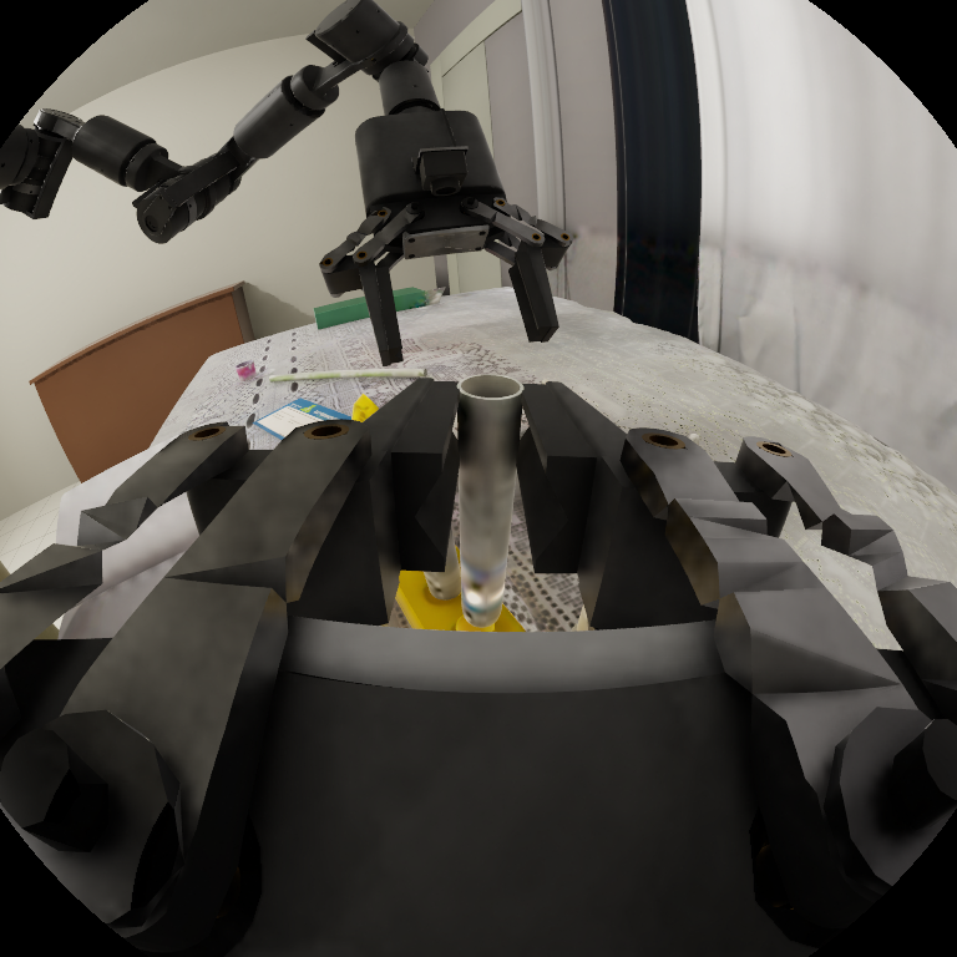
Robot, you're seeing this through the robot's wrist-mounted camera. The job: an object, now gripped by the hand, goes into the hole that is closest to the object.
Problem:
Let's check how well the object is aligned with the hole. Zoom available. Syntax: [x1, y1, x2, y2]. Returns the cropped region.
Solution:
[370, 490, 560, 680]
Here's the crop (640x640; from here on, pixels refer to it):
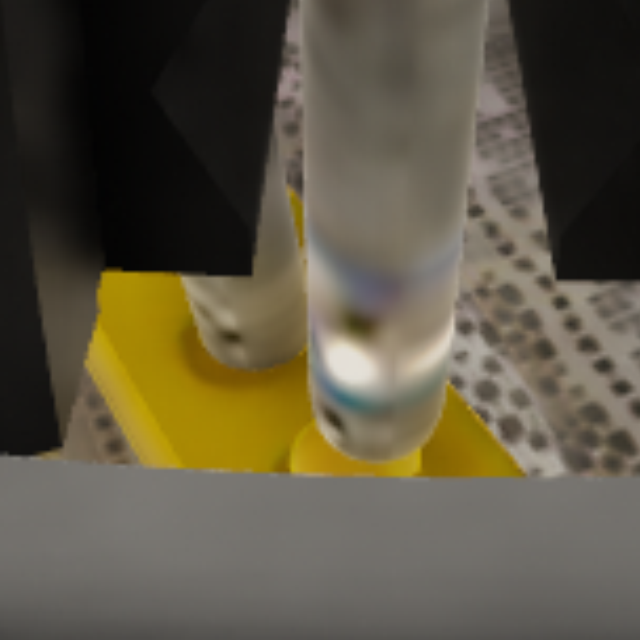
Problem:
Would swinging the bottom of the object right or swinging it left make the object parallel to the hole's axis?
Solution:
right
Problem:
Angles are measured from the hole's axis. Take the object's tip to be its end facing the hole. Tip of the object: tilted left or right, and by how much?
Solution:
Left by 5°
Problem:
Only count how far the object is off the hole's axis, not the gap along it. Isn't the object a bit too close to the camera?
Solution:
Yes
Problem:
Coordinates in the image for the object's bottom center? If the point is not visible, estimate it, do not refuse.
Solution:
(376, 424)
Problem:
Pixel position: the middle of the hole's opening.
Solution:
(355, 458)
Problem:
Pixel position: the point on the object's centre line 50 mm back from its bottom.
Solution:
(388, 127)
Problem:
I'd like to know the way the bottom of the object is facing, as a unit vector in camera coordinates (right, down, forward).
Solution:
[-0.02, 0.81, 0.59]
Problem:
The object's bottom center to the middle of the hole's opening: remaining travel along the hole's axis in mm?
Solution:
11.7 mm
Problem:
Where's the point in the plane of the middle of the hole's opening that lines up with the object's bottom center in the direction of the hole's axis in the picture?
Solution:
(381, 474)
